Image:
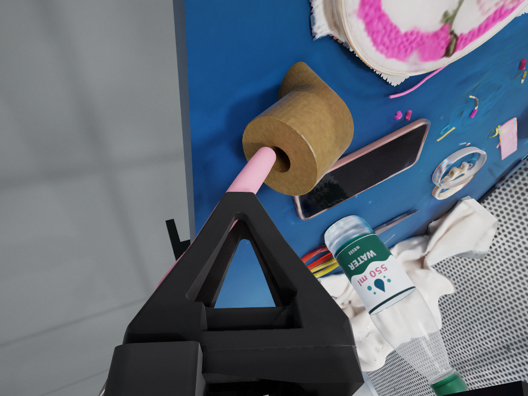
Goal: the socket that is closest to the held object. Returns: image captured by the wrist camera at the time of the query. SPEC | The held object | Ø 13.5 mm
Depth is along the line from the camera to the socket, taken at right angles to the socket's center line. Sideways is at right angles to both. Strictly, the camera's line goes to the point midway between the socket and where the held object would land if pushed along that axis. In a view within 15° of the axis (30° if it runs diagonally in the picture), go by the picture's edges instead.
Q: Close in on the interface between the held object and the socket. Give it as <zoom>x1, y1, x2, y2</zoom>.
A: <zoom>220, 110, 320, 210</zoom>
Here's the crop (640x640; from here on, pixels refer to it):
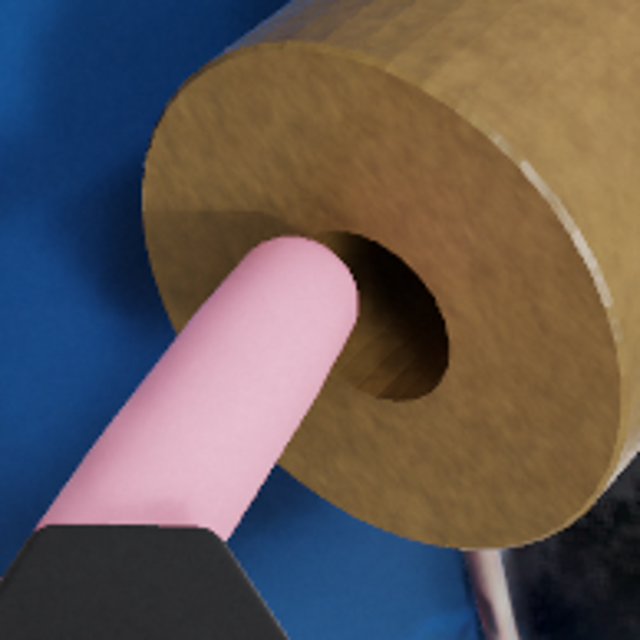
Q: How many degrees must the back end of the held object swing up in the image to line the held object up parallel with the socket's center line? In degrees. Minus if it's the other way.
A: +10
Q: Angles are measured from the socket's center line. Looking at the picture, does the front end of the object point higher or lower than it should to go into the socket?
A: higher
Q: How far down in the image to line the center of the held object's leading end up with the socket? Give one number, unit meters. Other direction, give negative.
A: +0.0062
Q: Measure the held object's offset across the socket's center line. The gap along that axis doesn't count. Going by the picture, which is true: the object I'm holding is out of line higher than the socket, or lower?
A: higher
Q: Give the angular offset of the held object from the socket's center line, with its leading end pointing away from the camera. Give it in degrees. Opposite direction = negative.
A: +5
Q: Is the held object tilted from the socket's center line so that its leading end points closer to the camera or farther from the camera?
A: farther
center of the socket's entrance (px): (366, 318)
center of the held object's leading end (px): (305, 283)
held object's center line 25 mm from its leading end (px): (184, 458)
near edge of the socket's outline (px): (417, 273)
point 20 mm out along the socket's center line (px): (238, 436)
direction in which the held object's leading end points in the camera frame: [0.42, -0.68, 0.60]
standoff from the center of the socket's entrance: 0.0032 m
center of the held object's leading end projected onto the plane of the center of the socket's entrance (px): (325, 265)
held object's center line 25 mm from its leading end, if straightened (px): (135, 432)
